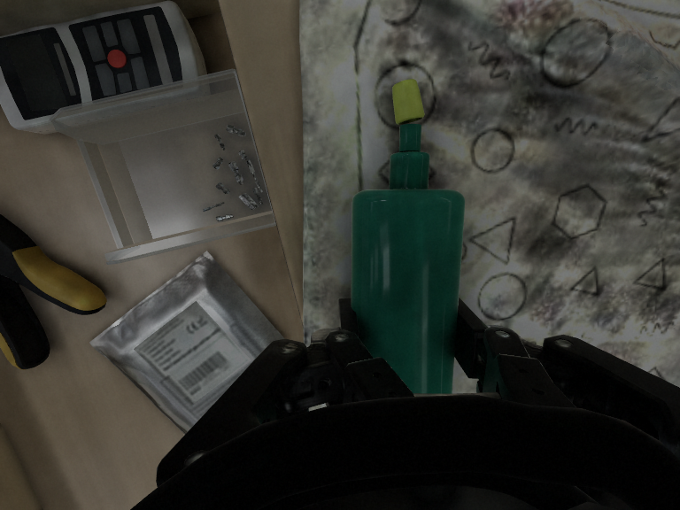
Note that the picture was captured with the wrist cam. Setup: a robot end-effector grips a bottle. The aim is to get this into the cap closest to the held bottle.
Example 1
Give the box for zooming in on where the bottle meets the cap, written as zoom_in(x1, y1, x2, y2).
zoom_in(350, 80, 450, 180)
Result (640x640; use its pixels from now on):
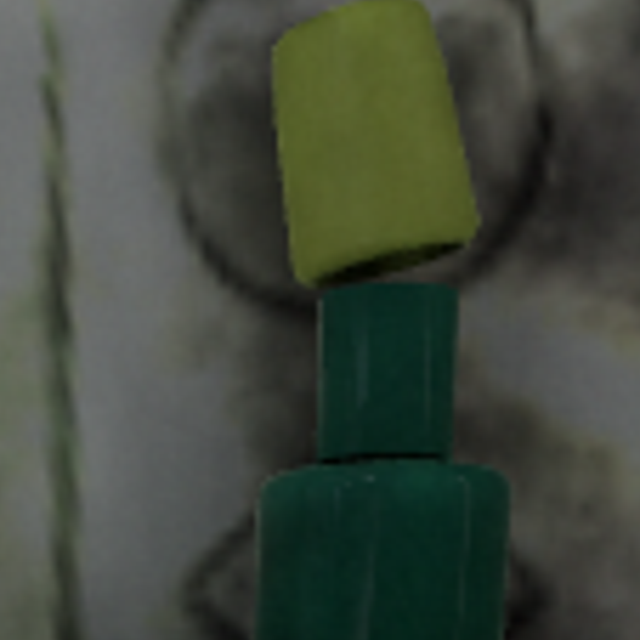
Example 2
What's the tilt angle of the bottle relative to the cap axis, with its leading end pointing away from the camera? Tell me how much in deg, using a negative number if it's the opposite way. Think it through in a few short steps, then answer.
If it were straight, the bottle would be seen about 84° from end-on
It's seen about 80° from end-on
Its rear end leans 84 - 80 = 4° toward the camera, so its leading end points away from the camera
So: +4
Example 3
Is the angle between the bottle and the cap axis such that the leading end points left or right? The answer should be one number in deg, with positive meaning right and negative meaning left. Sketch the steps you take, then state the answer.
Leading end at (389, 295)
10 mm back along its center line: (383, 459)
If it were straight, that would be at (416, 456)
The difference has a component of 32.4 px left
At about 16.15 px/mm, that's 32.4 / 16.15 = 2.0 mm
Its rear end leans asin(2.0 / 10) = 12° that way, so its leading end points right
So: +12
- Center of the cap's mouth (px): (387, 263)
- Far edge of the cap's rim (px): (389, 272)
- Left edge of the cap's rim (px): (311, 283)
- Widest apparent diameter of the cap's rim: 157 px
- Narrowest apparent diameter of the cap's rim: 19 px
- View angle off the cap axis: 83°
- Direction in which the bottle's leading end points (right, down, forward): [0.00, -0.98, -0.19]
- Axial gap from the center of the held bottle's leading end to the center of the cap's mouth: 2.2 mm
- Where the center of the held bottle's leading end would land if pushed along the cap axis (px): (383, 259)
